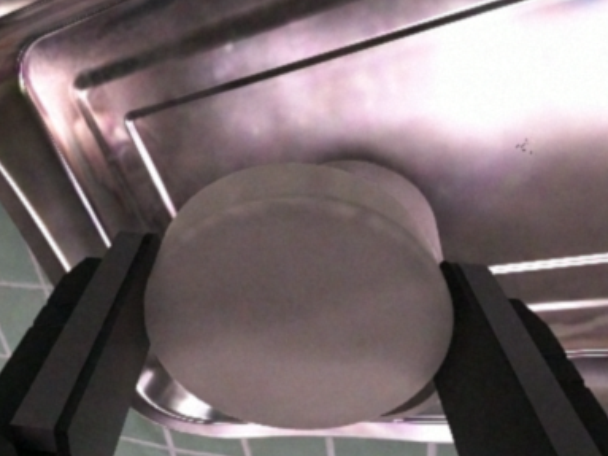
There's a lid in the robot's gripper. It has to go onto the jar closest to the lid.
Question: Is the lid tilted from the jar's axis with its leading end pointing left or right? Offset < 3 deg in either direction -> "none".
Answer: left

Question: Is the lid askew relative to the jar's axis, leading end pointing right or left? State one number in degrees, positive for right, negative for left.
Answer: -10.4

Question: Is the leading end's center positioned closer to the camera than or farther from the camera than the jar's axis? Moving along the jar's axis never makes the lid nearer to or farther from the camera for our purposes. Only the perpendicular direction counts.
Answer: closer

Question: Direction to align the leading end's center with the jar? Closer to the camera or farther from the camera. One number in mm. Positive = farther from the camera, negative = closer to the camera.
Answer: 21.5

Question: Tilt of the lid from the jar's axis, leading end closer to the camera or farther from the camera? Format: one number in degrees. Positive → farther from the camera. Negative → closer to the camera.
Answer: 0.9

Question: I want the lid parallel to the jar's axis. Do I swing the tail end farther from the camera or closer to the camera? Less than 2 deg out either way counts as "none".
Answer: none

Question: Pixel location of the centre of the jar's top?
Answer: (342, 349)

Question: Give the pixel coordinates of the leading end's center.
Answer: (293, 281)

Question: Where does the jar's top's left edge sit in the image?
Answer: (241, 323)

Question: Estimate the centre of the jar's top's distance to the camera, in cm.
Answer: 11.4 cm

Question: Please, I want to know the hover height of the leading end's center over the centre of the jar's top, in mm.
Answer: 5.7 mm

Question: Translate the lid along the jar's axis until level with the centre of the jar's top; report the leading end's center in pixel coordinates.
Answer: (297, 261)
